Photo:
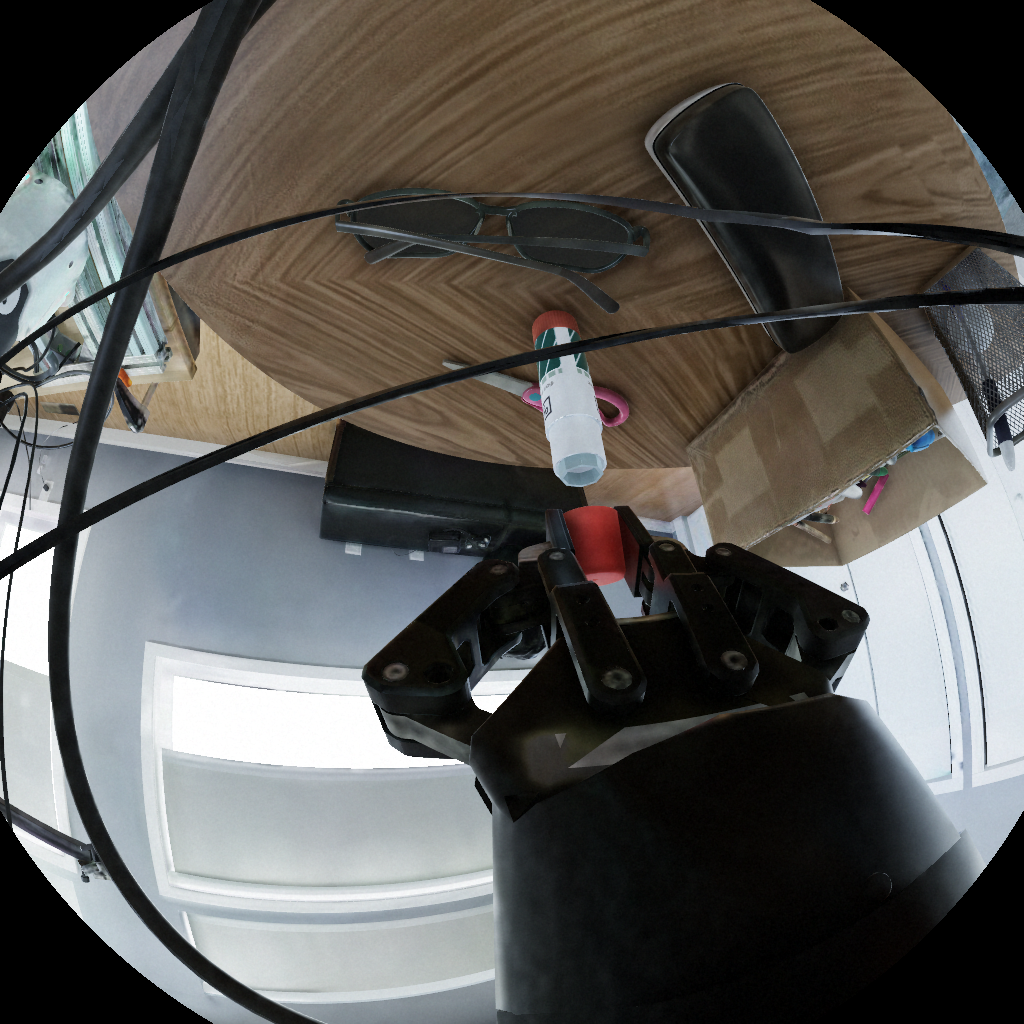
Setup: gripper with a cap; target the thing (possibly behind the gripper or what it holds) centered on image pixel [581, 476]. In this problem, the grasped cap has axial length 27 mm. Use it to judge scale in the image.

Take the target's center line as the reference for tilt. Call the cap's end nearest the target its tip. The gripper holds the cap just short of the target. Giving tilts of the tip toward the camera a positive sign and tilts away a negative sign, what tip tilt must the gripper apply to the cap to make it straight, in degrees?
-1.9°

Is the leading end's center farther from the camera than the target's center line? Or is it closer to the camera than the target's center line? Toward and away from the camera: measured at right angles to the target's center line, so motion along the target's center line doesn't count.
farther
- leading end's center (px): [587, 518]
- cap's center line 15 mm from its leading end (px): [592, 552]
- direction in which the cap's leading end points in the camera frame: [-0.05, -0.91, 0.41]
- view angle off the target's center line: 59.9°
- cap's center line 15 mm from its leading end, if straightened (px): [592, 552]
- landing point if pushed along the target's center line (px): [581, 480]
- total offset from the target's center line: 3.9 mm
